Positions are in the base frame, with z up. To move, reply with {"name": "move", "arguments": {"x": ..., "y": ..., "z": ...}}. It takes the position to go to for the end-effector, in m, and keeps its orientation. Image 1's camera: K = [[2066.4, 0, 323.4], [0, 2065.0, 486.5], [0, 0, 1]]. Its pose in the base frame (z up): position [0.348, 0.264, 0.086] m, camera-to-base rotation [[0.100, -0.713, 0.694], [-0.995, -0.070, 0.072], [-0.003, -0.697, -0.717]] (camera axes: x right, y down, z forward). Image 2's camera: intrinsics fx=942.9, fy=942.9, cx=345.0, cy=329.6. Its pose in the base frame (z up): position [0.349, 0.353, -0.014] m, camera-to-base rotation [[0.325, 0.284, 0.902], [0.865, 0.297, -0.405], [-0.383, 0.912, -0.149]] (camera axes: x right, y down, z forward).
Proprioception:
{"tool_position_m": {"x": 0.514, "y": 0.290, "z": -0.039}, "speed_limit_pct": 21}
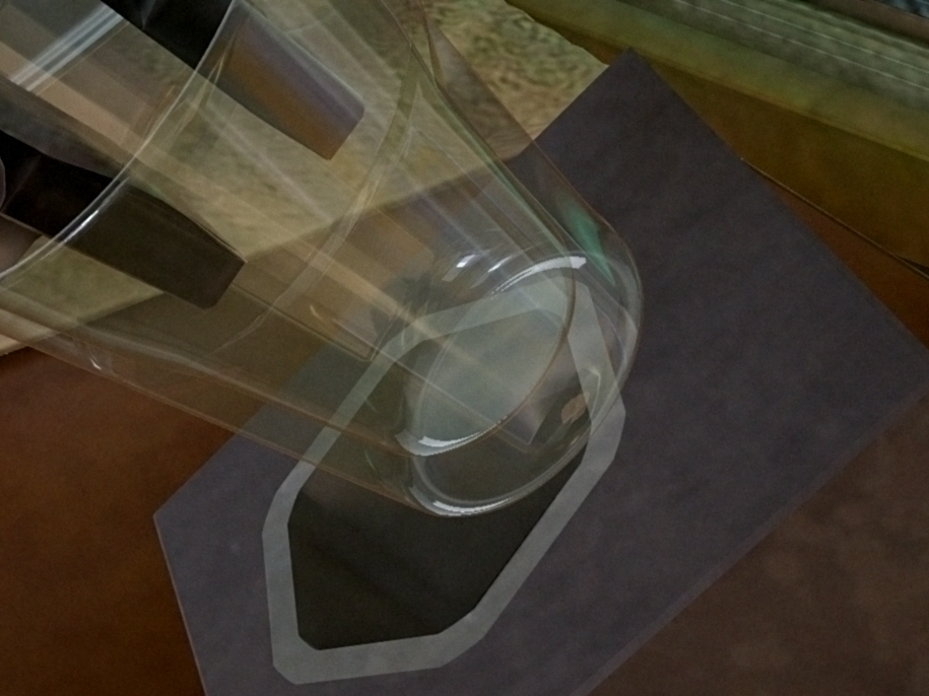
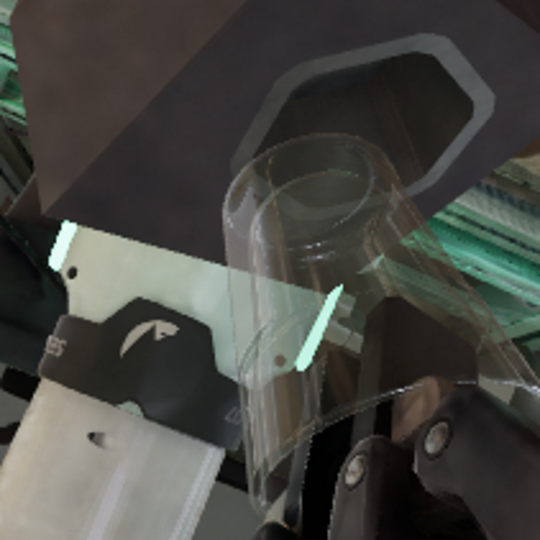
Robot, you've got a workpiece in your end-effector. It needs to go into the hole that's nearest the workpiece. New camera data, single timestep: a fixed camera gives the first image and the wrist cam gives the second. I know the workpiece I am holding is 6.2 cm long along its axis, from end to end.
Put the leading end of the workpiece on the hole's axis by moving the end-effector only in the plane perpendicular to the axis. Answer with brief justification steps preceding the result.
Now at {"x": 0.514, "y": 0.290, "z": -0.039}
Move by {"x": -0.004, "y": 0.011, "z": -0.011}
x: 0.514 - 0.004 = 0.510
y: 0.290 + 0.011 = 0.301
z: -0.039 - 0.011 = -0.050
Final answer: {"name": "move", "arguments": {"x": 0.510, "y": 0.301, "z": -0.050}}
